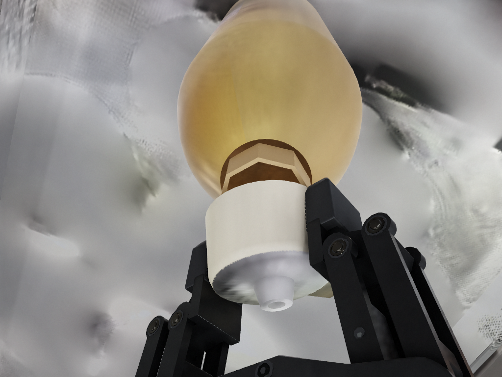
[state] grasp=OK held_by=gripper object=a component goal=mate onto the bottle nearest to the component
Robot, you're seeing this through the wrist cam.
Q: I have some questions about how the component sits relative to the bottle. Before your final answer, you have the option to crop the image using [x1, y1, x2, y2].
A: [140, 127, 390, 377]
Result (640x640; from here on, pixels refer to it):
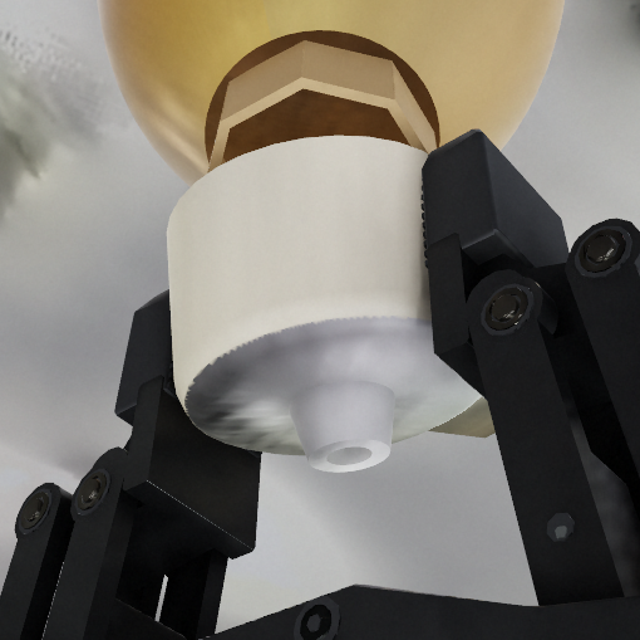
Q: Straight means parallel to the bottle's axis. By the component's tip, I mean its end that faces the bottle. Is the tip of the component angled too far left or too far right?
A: Too far left
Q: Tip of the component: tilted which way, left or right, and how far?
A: 8° to the left
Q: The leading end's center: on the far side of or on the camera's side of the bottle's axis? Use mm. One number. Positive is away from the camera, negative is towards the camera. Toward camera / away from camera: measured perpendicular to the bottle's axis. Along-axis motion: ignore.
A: -0.1
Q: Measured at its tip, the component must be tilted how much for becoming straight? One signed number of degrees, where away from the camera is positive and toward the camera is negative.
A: +26°
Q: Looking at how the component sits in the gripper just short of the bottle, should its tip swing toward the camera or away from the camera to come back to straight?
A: Its tip should swing 26° away from the camera.
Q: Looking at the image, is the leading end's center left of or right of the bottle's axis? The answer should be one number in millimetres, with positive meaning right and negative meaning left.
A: -0.3
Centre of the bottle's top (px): [319, 188]
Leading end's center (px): [315, 219]
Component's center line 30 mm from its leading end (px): [345, 449]
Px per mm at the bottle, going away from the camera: 6.8
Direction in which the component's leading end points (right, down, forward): [-0.09, -0.80, 0.60]
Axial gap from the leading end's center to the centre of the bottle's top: 8.3 mm
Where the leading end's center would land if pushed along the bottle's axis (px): [317, 187]
